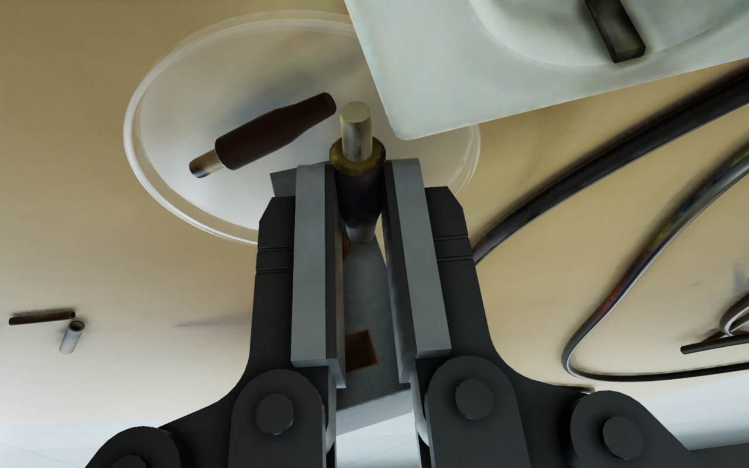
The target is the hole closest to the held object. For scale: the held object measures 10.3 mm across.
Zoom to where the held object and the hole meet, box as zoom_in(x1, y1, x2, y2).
zoom_in(260, 130, 490, 360)
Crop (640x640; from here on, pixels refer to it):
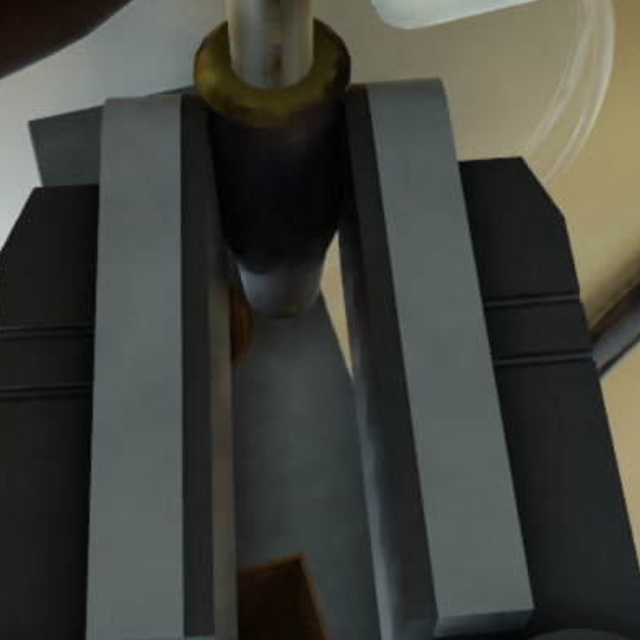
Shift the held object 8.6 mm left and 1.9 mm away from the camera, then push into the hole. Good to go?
Yes. It's already straight, so go ahead.
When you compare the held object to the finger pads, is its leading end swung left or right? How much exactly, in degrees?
left, 1 deg
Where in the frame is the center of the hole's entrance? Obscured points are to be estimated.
(186, 327)
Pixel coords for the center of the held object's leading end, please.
(282, 290)
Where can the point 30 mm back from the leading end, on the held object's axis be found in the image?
(271, 43)
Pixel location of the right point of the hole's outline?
(247, 322)
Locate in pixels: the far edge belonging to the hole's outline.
(183, 275)
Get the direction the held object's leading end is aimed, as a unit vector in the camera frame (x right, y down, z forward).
[0.00, 0.53, 0.85]
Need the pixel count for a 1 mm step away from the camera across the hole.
9.7
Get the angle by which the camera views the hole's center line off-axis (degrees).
29 deg
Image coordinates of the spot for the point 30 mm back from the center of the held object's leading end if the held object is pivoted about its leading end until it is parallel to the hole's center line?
(280, 55)
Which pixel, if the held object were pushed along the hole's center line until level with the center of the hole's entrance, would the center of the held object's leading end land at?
(282, 338)
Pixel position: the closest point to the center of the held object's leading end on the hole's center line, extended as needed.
(179, 278)
